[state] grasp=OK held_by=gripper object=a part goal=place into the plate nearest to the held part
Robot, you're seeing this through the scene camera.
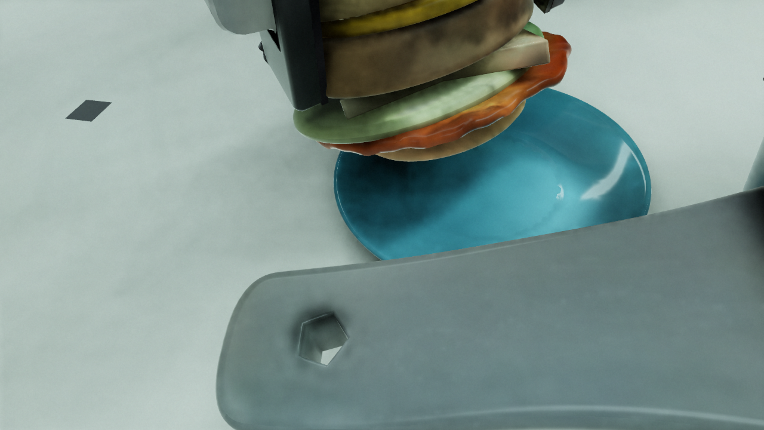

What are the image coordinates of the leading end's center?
(443, 121)

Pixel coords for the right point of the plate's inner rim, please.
(636, 166)

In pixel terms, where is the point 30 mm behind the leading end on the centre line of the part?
(419, 26)

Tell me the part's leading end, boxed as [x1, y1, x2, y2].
[367, 85, 524, 164]

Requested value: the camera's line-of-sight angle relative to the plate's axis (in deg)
49 deg

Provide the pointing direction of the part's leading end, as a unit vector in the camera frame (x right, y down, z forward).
[0.29, 0.79, 0.54]

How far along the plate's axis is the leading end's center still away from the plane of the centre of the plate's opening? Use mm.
14.3 mm

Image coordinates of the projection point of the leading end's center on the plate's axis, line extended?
(485, 129)

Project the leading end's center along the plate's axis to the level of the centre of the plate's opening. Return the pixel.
(443, 156)

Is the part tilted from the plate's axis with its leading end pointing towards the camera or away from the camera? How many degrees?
towards, 11 deg

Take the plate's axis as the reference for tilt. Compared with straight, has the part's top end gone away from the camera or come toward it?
Away

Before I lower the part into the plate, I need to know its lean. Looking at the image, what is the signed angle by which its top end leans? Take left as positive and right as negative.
13°

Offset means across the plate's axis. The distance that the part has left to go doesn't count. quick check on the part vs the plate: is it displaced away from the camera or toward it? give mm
away from the camera, 3.7 mm

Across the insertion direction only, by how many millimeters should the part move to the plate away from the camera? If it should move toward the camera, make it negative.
-3.7 mm
